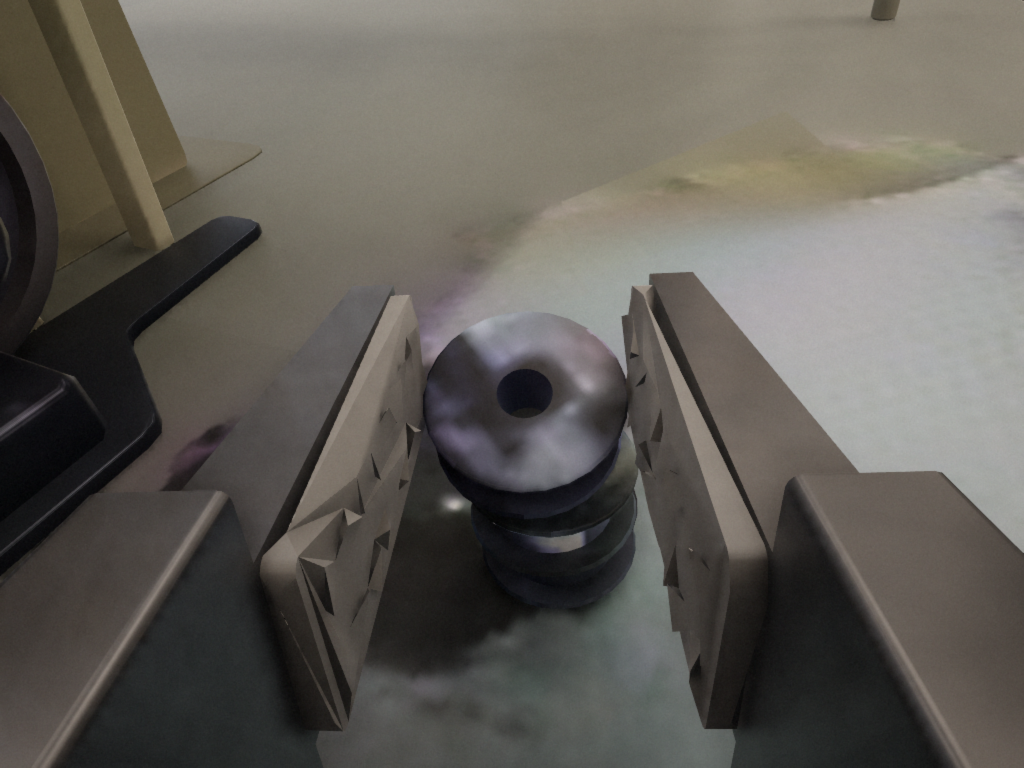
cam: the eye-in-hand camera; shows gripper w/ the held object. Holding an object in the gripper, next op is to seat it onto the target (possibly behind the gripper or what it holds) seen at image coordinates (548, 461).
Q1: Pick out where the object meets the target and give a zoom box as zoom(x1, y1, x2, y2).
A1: zoom(390, 220, 730, 560)
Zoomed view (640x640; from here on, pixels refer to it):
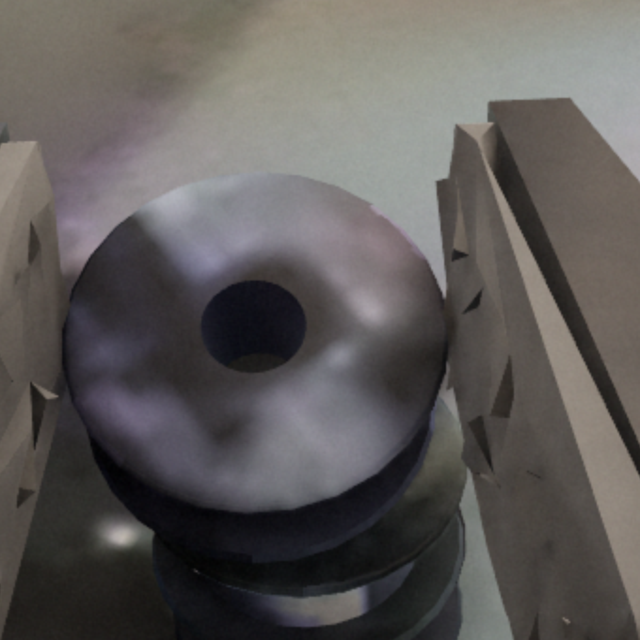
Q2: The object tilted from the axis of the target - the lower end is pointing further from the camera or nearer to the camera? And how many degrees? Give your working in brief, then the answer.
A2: Lower end at (259, 395)
10 mm back along its center line: (252, 316)
If it were straight, that would be at (245, 272)
The difference has a component of 37.1 px nearer to the camera
At about 11.45 px/mm, that's 37.1 / 11.45 = 3.2 mm
Its top leans asin(3.2 / 10) = 19° that way, so its lower end points further from the camera
=> 19 deg further
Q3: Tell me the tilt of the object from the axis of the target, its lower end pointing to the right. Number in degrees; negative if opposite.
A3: -1
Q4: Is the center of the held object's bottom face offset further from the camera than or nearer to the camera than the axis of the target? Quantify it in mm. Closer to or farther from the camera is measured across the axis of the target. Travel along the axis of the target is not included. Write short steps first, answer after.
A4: Lower end at (259, 395), target at (298, 453)
Gap along the axis ≈ 6.1 mm
Pushed straight on, it lands at (266, 460)
Its miss has a component of 3.8 px nearer to the camera
Scale that way ≈ 11.34 px/mm
Offset = 3.8 / 11.34 = 0.3 mm
=> 0.3 mm nearer
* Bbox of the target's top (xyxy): [135, 340, 466, 592]
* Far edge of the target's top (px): (286, 341)
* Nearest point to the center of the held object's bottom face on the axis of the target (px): (293, 388)
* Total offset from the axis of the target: 2.2 mm
